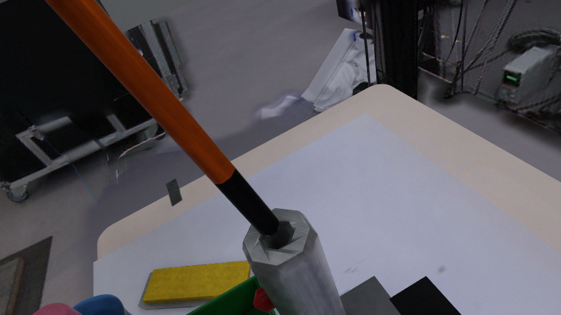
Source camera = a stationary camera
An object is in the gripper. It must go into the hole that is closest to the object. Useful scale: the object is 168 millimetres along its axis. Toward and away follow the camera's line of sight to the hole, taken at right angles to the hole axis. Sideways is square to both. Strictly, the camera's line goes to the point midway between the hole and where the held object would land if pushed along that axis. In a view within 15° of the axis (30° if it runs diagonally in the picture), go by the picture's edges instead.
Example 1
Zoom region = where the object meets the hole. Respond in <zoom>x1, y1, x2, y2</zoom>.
<zoom>210, 160, 320, 270</zoom>
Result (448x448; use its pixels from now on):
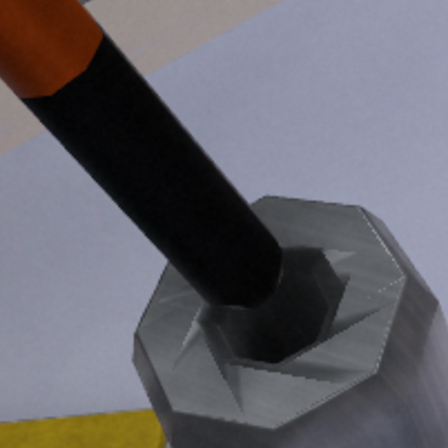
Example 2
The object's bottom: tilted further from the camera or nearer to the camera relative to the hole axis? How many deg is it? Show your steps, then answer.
Bottom at [258, 287]
20 mm back along its center line: [118, 128]
If it were straight, that would be at [176, 120]
The difference has a component of 24.1 px further from the camera
At about 9.71 px/mm, that's 24.1 / 9.71 = 2.5 mm
Its upper end leans asin(2.5 / 20) = 7° that way, so its bottom points nearer to the camera
So: 7° nearer
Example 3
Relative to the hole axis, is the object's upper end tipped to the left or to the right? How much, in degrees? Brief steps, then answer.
Bottom at [258, 287]
20 mm back along its center line: [118, 128]
If it were straight, that would be at [176, 120]
The difference has a component of 55.9 px to the left
At about 14.38 px/mm, that's 55.9 / 14.38 = 3.9 mm
Its upper end leans asin(3.9 / 20) = 11° that way, so its bottom points to the right
So: 11° left
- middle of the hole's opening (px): [269, 303]
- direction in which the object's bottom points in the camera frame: [0.48, 0.68, 0.55]
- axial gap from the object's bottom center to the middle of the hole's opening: 2.4 mm
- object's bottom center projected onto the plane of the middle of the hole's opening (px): [266, 304]
